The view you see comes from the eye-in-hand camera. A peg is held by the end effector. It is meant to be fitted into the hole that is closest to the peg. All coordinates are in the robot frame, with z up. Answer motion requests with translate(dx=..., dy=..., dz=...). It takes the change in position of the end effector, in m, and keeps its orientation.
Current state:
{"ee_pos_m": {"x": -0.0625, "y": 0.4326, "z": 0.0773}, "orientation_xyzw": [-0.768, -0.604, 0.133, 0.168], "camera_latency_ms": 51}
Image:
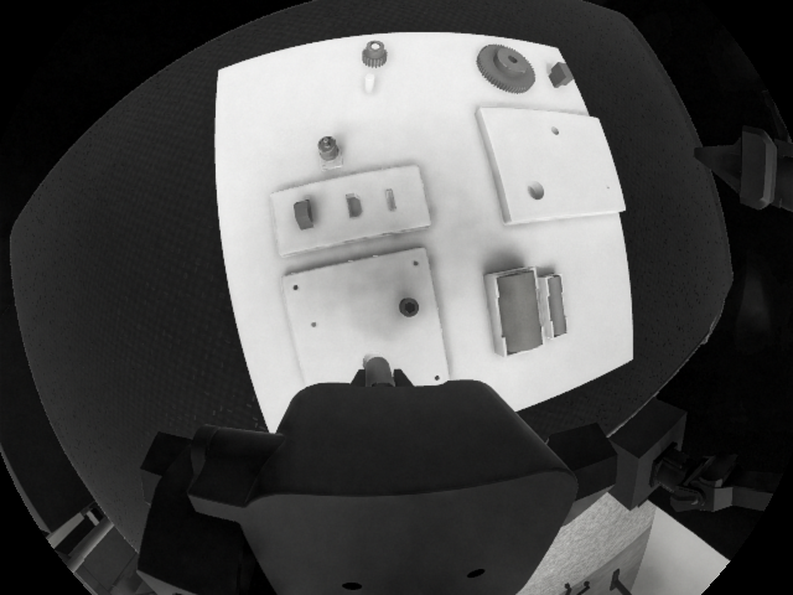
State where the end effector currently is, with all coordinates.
{"x": -0.0625, "y": 0.4326, "z": 0.0773}
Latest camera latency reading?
51 ms
